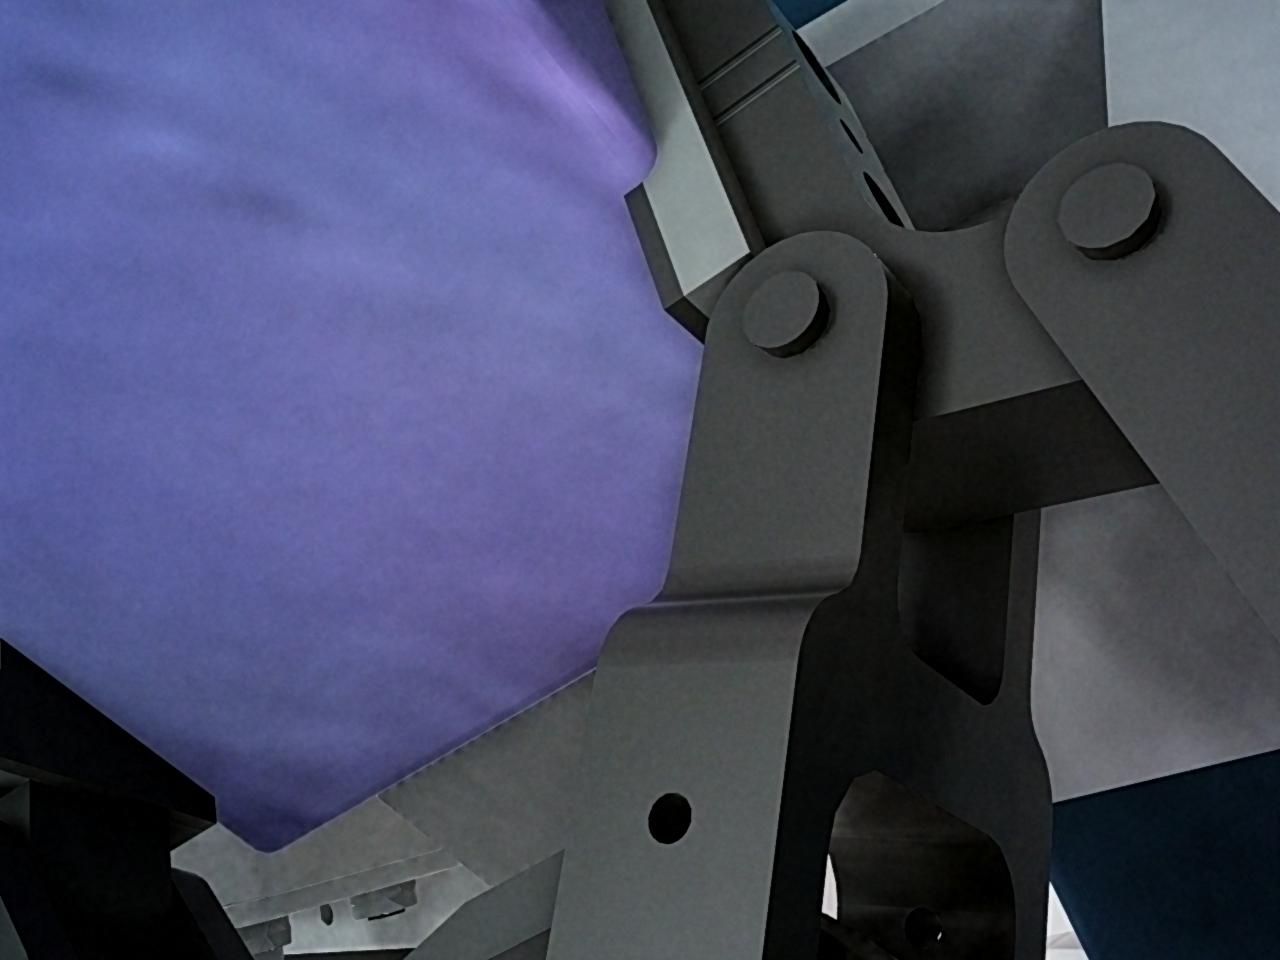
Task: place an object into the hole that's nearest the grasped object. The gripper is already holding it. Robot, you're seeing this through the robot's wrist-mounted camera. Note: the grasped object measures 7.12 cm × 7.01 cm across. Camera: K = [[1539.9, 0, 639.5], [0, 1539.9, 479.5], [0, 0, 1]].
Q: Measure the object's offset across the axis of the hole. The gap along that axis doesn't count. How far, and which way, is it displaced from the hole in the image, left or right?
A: 32.5 mm left
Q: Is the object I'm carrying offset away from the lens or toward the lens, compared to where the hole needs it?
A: It's offset toward the lens.
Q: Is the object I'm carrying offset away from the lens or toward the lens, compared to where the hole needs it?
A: It's offset toward the lens.
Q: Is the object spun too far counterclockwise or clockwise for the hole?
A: Counterclockwise
